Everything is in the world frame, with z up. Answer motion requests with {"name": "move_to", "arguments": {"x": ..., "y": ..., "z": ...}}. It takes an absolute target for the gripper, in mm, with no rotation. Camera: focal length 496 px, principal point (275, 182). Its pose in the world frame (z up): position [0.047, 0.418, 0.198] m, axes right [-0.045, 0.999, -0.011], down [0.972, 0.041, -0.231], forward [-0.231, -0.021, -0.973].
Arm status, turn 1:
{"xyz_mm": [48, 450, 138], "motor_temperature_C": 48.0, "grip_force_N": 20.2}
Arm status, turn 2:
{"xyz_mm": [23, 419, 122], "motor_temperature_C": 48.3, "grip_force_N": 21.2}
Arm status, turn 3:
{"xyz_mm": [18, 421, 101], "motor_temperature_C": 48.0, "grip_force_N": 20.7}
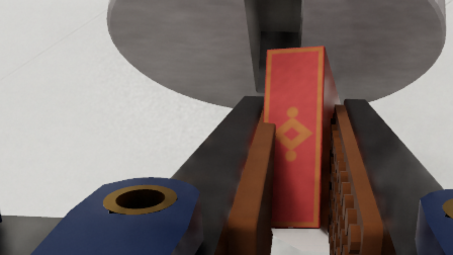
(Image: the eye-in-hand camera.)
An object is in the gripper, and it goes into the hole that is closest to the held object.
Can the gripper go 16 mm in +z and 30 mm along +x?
{"name": "move_to", "arguments": {"x": 48, "y": 421, "z": 117}}

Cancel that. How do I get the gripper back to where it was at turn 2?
{"name": "move_to", "arguments": {"x": 23, "y": 419, "z": 122}}

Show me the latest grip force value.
20.7 N

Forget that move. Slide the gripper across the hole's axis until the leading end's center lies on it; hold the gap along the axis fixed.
{"name": "move_to", "arguments": {"x": 18, "y": 412, "z": 94}}
